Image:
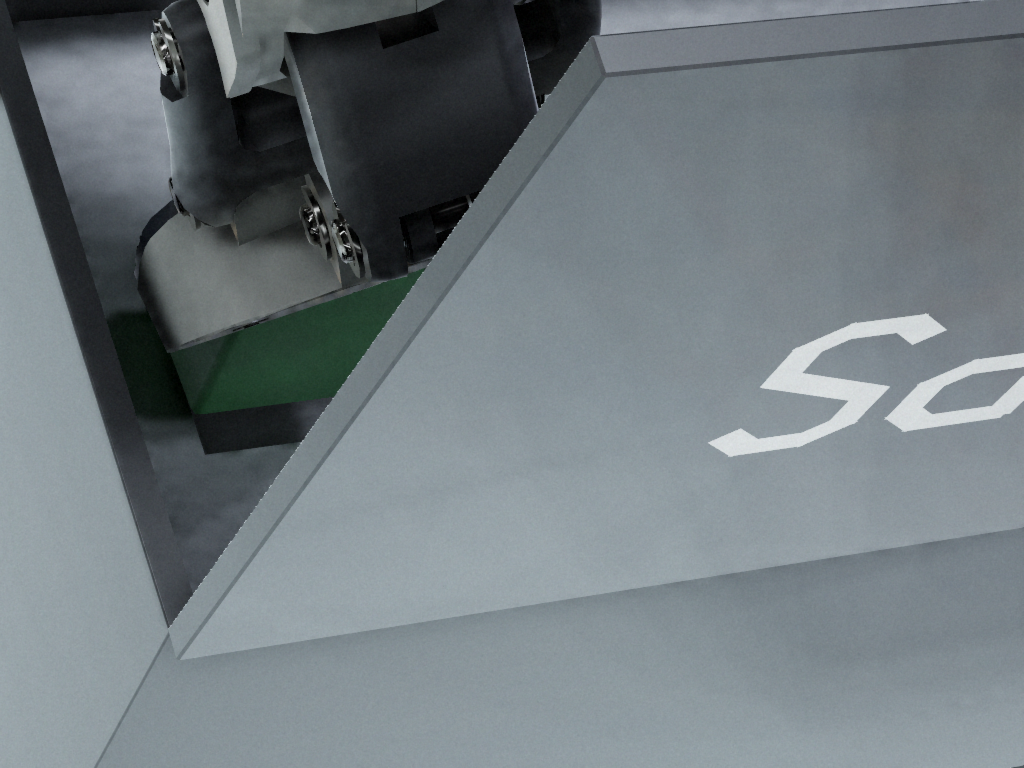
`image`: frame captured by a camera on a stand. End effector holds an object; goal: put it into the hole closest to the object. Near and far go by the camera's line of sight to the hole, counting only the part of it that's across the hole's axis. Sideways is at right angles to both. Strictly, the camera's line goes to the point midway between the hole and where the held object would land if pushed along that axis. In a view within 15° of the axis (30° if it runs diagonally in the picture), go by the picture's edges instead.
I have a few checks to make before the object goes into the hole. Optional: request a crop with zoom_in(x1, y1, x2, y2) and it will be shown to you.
zoom_in(0, 20, 500, 520)
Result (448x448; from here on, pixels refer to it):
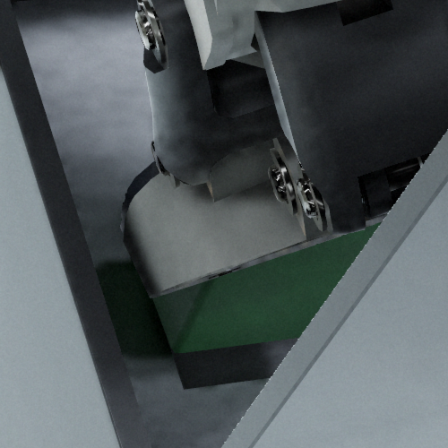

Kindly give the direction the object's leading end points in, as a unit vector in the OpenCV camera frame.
[-0.32, 0.55, 0.77]

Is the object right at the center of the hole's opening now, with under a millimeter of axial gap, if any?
yes

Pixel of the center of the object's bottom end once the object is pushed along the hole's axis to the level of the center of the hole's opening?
(241, 297)

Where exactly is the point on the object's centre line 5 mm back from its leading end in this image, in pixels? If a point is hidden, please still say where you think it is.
(252, 275)

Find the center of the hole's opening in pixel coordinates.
(262, 315)

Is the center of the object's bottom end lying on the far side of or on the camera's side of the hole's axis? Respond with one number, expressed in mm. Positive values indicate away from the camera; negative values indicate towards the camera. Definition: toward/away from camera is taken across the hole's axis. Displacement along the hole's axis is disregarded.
1.1

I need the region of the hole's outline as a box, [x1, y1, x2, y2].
[143, 244, 381, 390]

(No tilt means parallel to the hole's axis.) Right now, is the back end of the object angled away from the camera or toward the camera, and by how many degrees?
Away from the camera, 3 degrees

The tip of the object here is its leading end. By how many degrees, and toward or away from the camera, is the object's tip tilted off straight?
3 degrees, toward the camera.

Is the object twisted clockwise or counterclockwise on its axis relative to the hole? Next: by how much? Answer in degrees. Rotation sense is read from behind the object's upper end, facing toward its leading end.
counterclockwise, 1 deg

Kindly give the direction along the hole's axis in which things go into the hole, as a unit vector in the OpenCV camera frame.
[-0.32, 0.50, 0.80]

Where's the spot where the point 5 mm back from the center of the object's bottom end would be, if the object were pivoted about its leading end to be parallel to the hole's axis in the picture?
(252, 277)

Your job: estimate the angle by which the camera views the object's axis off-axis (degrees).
39 deg

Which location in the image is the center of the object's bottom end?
(243, 294)

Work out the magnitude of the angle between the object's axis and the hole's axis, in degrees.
3 deg
